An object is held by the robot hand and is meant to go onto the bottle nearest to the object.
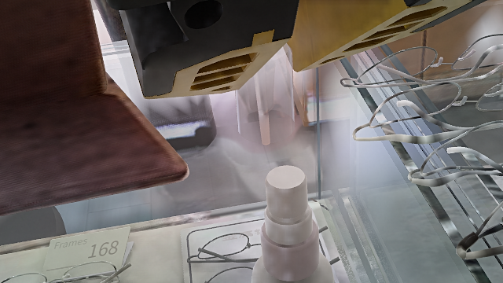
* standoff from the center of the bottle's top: 18.2 mm
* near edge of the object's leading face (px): (267, 143)
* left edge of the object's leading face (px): (237, 127)
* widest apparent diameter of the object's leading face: 57 px
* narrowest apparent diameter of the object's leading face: 34 px
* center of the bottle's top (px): (285, 176)
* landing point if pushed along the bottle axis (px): (270, 176)
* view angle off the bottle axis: 52.3 degrees
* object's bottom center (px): (266, 126)
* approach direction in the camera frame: [0.08, 0.82, 0.56]
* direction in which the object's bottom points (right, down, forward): [0.06, 0.79, 0.61]
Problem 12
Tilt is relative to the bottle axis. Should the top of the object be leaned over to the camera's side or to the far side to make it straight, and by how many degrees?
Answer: To the far side, 3.6 degrees.
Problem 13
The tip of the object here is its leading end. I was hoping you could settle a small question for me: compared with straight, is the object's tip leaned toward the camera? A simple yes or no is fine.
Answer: No
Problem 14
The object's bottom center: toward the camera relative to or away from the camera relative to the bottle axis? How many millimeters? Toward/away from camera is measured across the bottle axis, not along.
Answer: away, 0.8 mm
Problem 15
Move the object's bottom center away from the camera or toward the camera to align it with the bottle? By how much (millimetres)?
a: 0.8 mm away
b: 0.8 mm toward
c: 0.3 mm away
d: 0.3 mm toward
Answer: b
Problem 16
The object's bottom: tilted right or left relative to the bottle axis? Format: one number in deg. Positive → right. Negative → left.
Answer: -1.3
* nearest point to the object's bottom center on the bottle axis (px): (282, 126)
